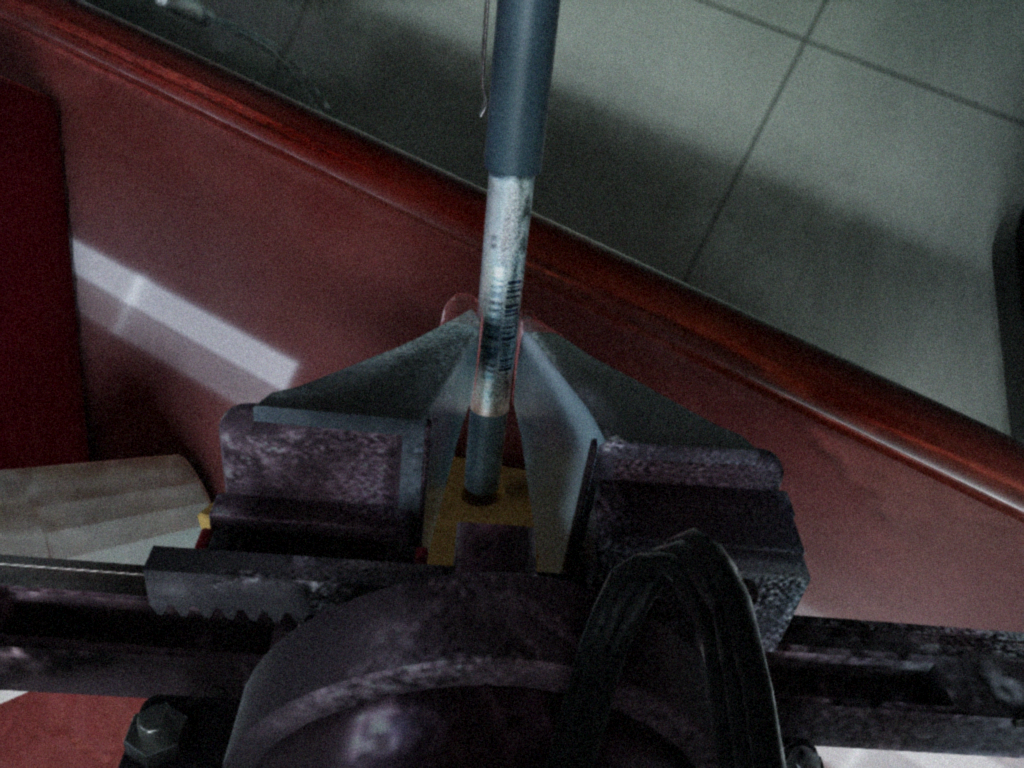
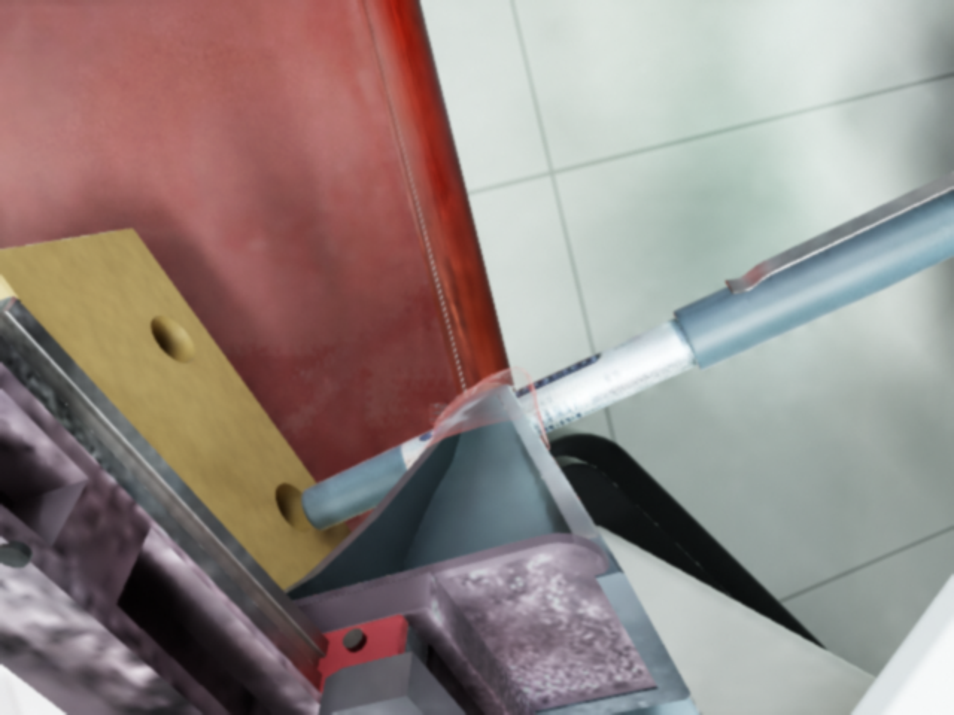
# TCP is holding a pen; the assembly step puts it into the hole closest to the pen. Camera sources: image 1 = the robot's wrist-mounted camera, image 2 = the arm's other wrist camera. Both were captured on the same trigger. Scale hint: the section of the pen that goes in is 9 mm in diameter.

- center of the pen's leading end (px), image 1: [481, 487]
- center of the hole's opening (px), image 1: [483, 493]
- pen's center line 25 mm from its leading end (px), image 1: [490, 397]
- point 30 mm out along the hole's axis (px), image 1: [470, 388]
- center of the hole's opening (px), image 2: [295, 507]
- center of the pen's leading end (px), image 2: [311, 510]
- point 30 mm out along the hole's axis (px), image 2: [413, 430]
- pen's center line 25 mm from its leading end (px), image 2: [425, 459]
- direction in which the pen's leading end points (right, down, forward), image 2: [-0.89, 0.42, 0.17]
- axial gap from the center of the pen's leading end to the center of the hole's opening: 4.5 mm
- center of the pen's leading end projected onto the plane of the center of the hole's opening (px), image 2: [293, 522]
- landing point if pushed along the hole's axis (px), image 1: [483, 502]

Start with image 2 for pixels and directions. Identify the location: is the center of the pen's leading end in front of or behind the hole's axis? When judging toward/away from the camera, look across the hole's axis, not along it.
in front

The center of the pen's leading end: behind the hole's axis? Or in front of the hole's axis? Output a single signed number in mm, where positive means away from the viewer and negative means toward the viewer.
-3.3

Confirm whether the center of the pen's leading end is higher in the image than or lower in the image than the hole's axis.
lower

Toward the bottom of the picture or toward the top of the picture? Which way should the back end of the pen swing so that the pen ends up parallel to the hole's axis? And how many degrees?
8.1 deg up

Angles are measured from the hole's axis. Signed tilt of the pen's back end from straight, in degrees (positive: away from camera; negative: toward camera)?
+6.9°

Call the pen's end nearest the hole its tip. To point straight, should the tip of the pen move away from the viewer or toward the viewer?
away

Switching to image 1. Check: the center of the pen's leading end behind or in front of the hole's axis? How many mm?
4.0 mm in front

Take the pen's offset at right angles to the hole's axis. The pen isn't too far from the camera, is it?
No, it isn't.
